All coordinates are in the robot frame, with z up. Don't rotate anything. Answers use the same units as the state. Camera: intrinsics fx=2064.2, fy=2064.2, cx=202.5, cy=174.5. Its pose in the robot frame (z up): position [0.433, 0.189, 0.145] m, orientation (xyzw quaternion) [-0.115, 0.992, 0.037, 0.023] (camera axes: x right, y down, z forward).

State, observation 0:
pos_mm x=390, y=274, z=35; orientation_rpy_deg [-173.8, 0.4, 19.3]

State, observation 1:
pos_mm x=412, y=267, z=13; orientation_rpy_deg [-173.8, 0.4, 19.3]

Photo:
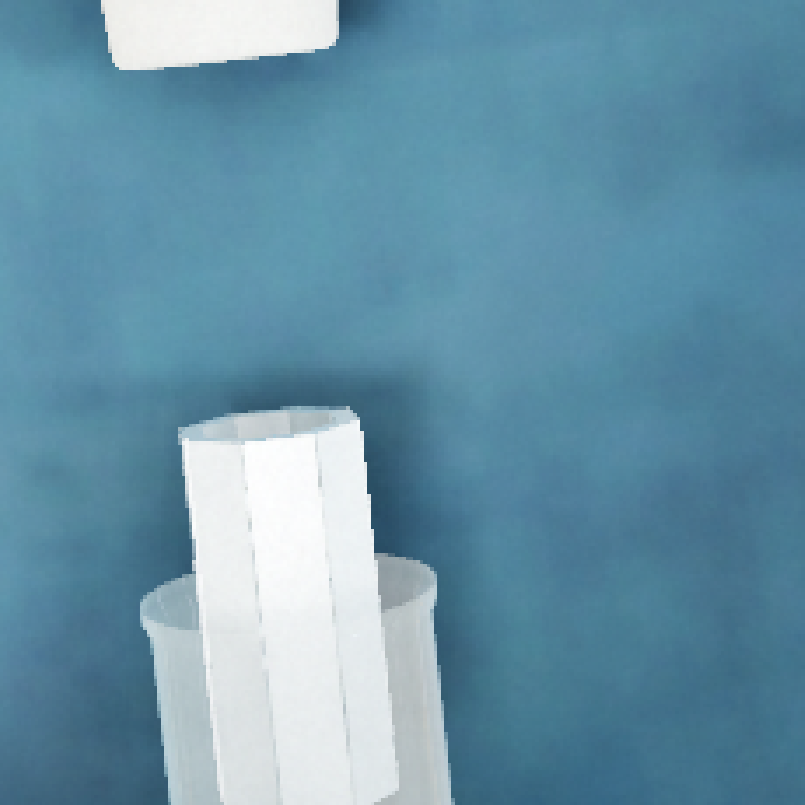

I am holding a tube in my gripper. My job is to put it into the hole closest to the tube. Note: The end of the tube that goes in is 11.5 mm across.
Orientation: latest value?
[-173.8, 0.4, 19.3]
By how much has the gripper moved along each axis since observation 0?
x=22, y=-7, z=-22
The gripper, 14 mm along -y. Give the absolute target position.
x=412, y=253, z=13
